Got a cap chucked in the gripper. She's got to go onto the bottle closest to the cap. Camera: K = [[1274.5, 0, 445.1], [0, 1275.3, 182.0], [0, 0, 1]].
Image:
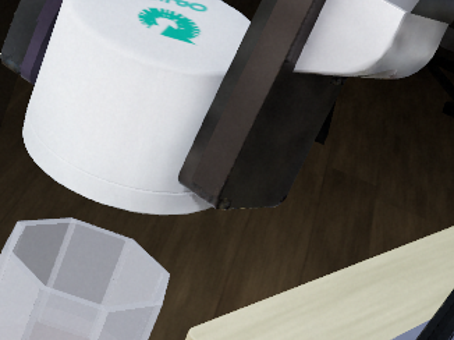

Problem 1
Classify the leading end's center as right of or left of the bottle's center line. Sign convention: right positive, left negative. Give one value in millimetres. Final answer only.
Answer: 0.3
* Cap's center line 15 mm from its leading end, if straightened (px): (165, 66)
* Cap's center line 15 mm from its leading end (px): (156, 69)
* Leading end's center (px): (132, 153)
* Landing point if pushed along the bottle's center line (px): (90, 263)
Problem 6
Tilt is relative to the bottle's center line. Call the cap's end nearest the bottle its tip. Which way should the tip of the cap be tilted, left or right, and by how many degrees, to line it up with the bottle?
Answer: Left, 5 degrees
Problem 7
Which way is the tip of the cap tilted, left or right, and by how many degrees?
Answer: Right, 5 degrees
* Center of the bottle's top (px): (88, 262)
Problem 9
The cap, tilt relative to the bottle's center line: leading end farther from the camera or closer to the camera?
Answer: Farther
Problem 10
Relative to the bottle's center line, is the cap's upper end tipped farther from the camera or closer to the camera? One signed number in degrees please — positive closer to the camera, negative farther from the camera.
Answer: 7
